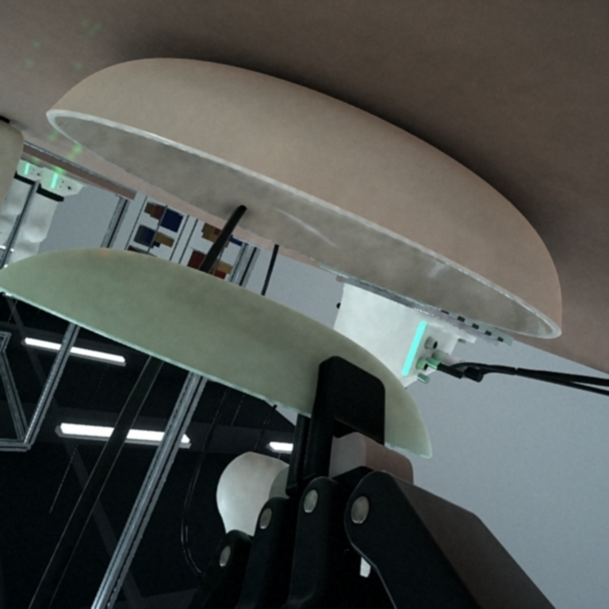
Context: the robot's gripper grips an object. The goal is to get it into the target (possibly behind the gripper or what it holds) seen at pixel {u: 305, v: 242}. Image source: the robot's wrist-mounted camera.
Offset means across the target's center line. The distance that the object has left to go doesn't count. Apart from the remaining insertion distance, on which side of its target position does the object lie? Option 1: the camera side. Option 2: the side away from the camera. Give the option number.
2
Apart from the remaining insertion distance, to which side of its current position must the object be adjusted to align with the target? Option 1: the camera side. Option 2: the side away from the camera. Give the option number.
1
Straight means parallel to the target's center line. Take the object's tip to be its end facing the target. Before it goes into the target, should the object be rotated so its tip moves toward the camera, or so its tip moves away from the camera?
It should be rotated so its tip moves toward the camera.
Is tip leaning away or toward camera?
away
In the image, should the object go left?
No
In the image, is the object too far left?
Yes
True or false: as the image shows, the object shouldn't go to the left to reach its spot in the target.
True
